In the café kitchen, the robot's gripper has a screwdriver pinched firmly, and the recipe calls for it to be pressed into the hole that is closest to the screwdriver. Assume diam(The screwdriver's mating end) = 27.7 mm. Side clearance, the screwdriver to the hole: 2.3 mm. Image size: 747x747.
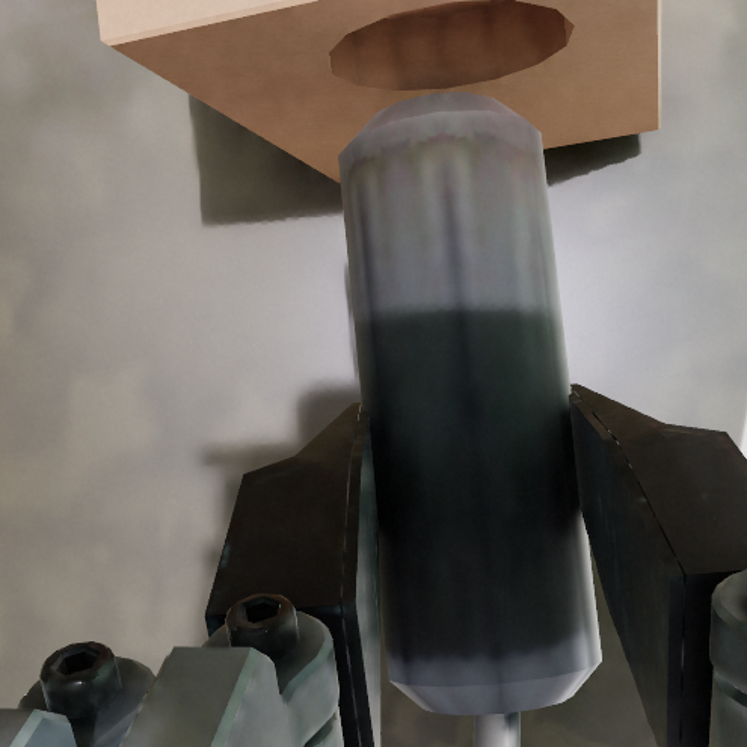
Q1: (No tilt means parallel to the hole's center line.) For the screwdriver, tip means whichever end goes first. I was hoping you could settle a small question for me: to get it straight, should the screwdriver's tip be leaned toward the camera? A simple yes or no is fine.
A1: Yes
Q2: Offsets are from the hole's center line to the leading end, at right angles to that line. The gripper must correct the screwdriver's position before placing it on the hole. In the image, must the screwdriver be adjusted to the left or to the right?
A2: To the right
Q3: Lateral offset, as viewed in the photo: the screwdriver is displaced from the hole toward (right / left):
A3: Left
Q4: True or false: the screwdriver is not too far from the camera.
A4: False
